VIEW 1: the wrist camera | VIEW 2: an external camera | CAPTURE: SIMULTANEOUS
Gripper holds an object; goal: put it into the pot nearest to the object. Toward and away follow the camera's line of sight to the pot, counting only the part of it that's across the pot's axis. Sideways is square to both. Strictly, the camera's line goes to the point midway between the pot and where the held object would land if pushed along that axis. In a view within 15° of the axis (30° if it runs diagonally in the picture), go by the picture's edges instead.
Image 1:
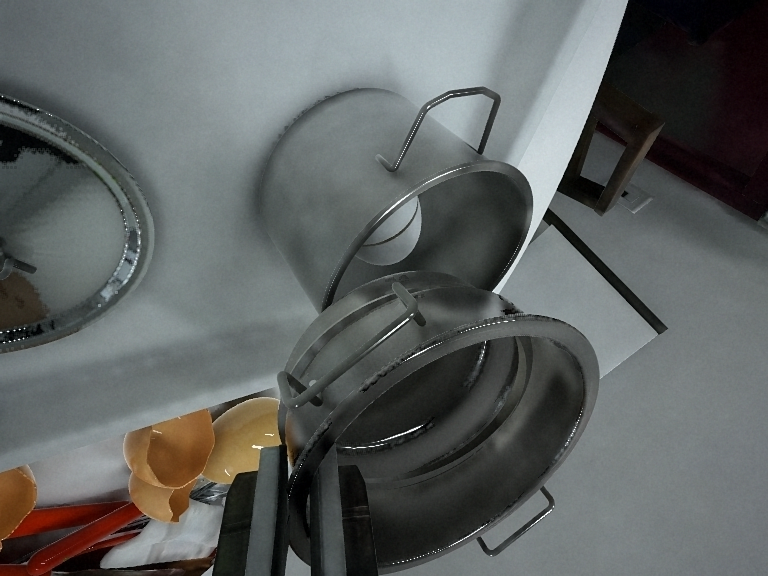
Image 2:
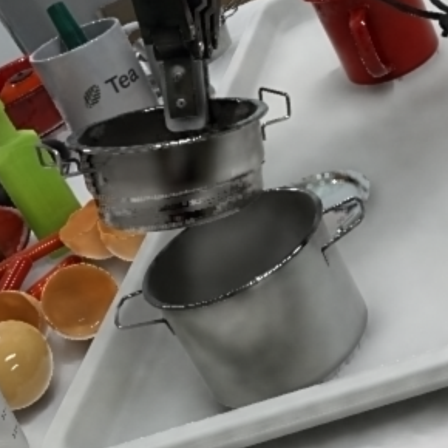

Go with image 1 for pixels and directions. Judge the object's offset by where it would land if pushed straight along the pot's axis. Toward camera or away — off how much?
2 mm away from the camera.

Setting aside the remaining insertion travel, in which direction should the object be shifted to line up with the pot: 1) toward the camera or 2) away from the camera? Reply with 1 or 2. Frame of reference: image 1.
1

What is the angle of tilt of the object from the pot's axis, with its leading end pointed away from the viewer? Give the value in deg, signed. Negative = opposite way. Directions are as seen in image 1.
18

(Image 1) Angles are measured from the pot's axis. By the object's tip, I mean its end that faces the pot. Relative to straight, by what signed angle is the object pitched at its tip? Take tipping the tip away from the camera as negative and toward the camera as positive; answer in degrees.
-18°
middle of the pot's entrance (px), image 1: [436, 277]
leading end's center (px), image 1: [392, 366]
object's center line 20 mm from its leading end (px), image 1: [416, 405]
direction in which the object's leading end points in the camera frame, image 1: [-0.39, -0.49, 0.78]
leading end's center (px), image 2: [183, 206]
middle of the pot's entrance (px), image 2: [232, 243]
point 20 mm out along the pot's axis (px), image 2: [214, 210]
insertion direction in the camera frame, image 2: [0.36, 0.85, 0.39]
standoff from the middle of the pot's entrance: 17 mm
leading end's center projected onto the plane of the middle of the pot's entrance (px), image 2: [198, 232]
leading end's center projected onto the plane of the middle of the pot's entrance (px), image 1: [369, 333]
